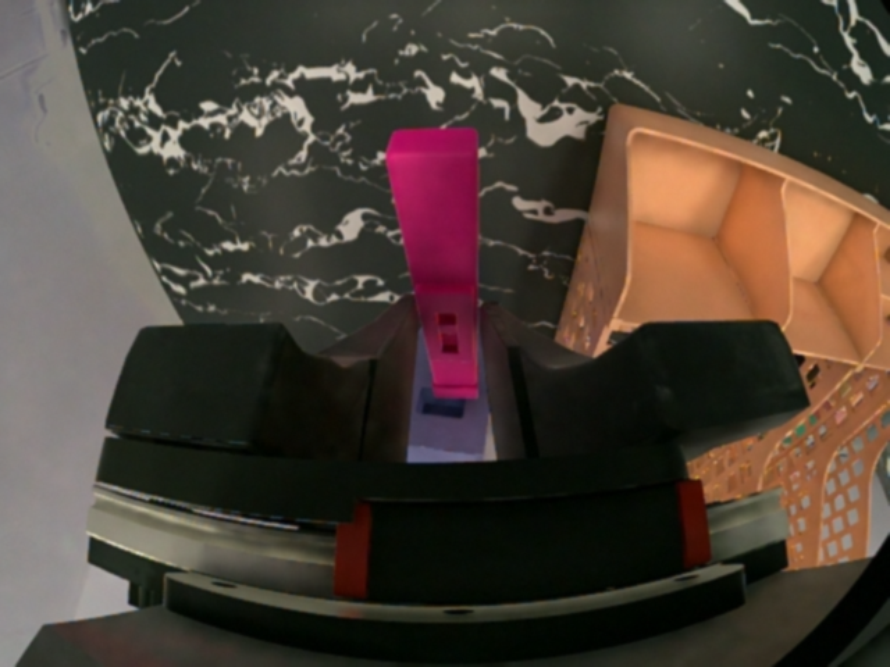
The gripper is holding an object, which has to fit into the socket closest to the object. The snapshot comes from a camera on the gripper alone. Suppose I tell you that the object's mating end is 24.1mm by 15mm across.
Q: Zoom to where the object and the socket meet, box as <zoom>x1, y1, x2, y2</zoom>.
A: <zoom>360, 230, 560, 430</zoom>
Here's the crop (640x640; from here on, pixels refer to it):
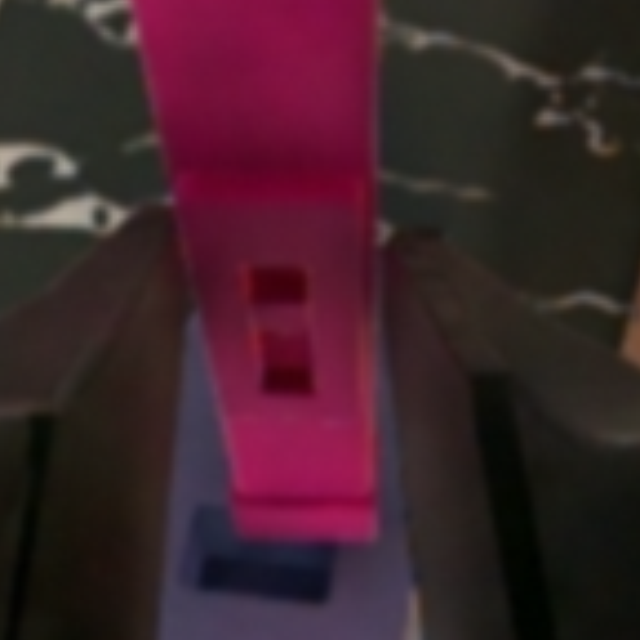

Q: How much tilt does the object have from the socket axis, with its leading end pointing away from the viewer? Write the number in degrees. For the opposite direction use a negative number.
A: 13.1

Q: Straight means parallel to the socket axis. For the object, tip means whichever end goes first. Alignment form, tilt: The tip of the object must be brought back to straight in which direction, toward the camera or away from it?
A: The tip must be brought back 13.1° toward the camera.

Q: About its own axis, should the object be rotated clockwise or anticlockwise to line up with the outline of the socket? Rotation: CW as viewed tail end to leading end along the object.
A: clockwise

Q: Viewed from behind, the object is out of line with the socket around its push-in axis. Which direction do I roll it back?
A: Clockwise

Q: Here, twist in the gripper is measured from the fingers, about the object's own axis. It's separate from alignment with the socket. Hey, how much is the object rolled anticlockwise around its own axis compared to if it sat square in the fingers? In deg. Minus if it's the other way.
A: -4.0

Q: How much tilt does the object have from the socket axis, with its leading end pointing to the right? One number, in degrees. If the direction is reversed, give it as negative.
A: 1.3

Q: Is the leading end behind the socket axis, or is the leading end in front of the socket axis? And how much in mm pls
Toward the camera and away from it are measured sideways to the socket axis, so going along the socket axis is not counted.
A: 4.2 mm behind

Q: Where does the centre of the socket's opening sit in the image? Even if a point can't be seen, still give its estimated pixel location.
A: x=259, y=552

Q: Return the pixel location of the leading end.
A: x=308, y=502

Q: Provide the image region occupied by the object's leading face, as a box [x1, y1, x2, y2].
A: [237, 460, 377, 544]

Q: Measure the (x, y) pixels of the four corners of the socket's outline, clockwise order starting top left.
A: x=196, y=502, x=342, y=519, x=327, y=605, x=174, y=585

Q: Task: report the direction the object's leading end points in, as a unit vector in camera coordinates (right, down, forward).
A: [0.06, 0.50, 0.87]

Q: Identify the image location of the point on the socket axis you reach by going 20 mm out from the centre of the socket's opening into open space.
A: x=252, y=487

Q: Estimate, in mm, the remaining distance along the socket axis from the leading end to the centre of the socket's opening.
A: 8.6 mm

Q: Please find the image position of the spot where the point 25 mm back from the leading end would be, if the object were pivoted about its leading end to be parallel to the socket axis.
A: x=304, y=411

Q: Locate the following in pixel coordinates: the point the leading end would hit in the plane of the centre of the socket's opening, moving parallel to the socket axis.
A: x=309, y=529
